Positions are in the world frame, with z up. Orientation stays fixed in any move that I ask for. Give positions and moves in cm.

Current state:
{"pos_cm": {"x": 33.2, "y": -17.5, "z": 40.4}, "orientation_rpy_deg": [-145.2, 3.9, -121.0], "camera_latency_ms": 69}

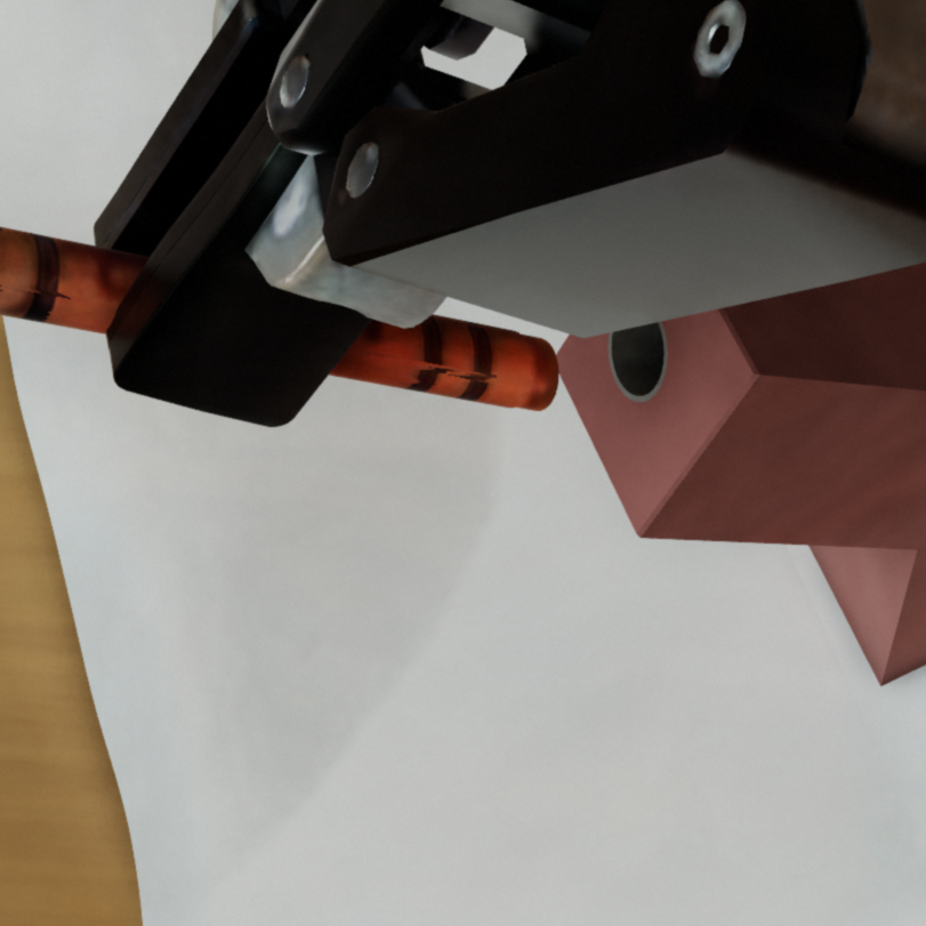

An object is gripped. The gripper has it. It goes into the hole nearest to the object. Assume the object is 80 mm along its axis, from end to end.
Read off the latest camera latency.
69 ms
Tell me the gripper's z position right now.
40.4
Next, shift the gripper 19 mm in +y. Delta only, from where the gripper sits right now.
{"x": 0.0, "y": 1.9, "z": 0.0}
